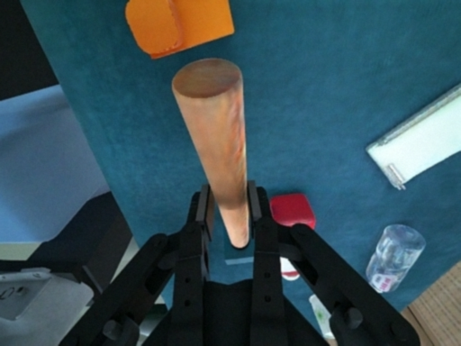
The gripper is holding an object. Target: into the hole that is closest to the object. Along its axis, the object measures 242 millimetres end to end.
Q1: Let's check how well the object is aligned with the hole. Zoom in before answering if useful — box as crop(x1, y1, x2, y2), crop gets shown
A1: crop(190, 190, 290, 290)
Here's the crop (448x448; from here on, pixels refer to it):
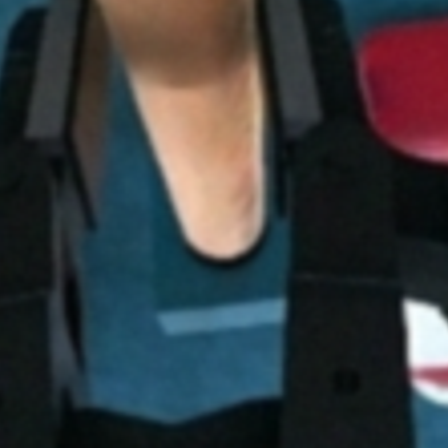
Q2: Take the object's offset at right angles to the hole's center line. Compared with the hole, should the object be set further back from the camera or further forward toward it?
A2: Further back
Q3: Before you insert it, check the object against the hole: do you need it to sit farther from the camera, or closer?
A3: Farther
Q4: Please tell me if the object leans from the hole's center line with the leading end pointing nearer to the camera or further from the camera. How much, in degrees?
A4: 7.8° further
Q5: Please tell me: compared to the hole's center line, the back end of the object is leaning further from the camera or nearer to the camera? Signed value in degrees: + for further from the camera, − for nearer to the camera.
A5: -7.8
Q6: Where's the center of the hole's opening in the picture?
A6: (223, 223)
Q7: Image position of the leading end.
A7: (222, 215)
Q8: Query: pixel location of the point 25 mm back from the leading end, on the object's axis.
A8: (218, 194)
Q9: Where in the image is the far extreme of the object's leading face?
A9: (213, 174)
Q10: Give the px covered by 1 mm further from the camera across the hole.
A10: 3.0
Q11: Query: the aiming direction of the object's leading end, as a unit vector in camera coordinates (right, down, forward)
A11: [0.09, 0.52, 0.85]
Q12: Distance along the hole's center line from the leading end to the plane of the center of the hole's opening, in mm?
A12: Can't tell exactly from this far: about 0 to 19 mm. A closer look would settle it.
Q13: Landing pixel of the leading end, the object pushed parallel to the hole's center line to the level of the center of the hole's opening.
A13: (226, 232)
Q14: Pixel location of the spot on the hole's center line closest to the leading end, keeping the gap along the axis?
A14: (219, 205)
